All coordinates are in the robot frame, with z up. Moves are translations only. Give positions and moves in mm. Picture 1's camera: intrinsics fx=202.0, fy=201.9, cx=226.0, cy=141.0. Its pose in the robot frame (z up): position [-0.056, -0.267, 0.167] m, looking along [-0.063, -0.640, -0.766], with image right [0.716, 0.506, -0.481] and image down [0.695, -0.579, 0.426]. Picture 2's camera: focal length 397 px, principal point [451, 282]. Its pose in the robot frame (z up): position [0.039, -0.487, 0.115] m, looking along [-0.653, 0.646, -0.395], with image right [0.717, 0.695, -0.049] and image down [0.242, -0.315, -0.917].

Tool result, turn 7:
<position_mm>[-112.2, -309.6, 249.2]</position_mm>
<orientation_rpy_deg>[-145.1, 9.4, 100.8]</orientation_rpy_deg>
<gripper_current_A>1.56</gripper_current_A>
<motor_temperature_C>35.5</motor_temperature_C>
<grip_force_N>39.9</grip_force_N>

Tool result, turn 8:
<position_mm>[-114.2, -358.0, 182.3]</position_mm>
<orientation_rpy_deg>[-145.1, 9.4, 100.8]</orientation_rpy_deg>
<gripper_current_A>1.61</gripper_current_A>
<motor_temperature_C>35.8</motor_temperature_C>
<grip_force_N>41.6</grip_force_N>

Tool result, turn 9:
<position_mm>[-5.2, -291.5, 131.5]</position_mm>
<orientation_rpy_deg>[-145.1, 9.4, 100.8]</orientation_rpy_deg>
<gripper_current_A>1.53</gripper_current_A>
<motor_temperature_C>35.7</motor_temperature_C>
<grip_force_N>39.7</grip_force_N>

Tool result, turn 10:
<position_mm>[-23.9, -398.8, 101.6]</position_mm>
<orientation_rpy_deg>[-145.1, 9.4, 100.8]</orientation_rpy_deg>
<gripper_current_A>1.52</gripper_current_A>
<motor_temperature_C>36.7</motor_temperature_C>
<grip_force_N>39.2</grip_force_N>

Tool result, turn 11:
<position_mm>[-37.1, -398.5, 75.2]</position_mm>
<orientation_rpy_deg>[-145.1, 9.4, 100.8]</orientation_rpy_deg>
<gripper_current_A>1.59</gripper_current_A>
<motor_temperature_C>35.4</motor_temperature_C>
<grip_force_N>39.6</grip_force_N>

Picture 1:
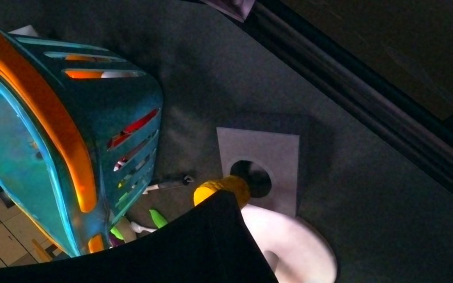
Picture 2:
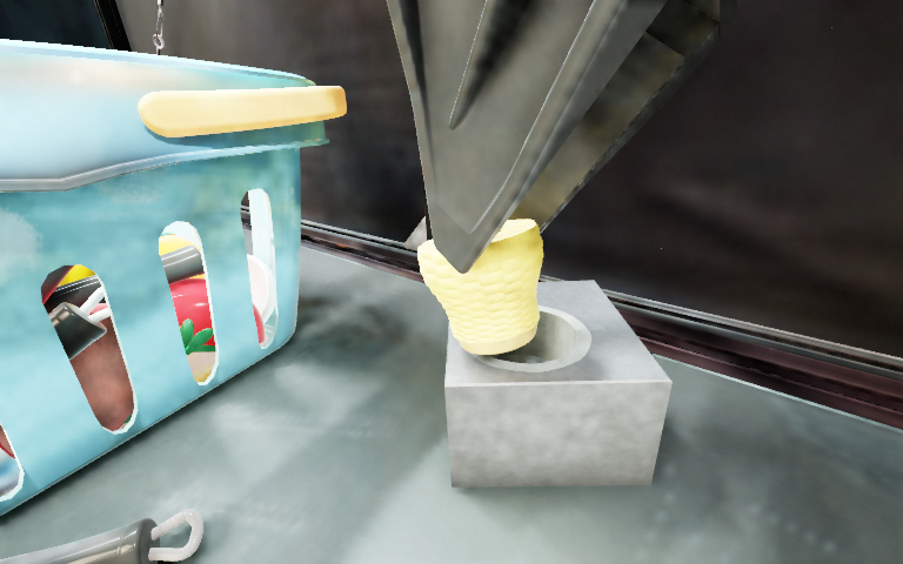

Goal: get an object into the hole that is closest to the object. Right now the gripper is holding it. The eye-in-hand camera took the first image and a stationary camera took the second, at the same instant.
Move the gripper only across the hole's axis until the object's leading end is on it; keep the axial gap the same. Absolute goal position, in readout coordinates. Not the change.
[-36.4, -385.4, 75.2]
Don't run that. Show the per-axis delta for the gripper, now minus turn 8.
[77.1, -40.5, -107.1]
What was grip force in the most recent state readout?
39.6 N
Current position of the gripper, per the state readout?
[-37.1, -398.5, 75.2]
